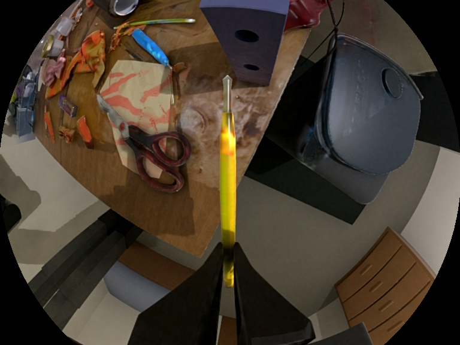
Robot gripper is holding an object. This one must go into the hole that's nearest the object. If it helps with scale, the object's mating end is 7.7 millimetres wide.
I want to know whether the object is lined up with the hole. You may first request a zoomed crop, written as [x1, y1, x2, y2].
[190, 20, 310, 140]
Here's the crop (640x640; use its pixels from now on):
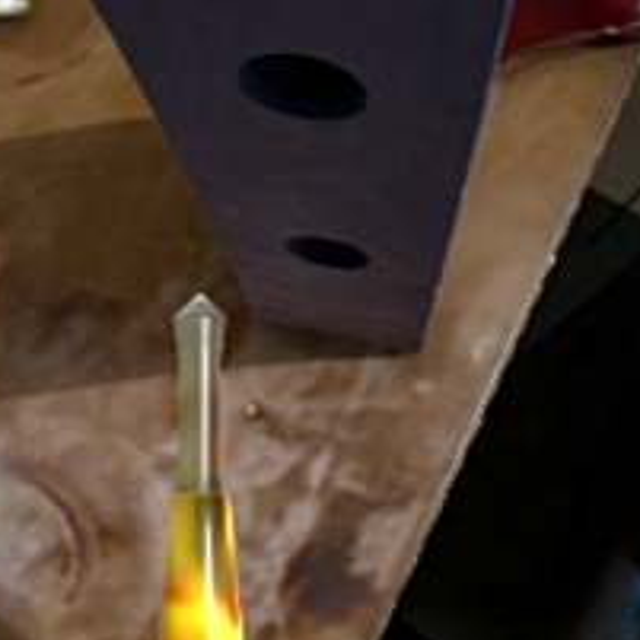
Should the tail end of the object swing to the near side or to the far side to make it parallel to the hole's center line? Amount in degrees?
0°
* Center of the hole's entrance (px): (301, 88)
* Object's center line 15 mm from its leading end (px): (200, 456)
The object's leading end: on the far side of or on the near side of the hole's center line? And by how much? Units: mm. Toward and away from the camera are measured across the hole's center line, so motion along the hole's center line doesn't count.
Far side, 1 mm
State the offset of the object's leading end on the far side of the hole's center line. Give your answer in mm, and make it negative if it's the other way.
+1
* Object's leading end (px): (199, 293)
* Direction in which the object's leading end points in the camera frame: [0.00, -0.94, -0.34]
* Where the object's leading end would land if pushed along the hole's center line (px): (253, 81)
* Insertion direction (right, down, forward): [0.21, -0.92, -0.32]
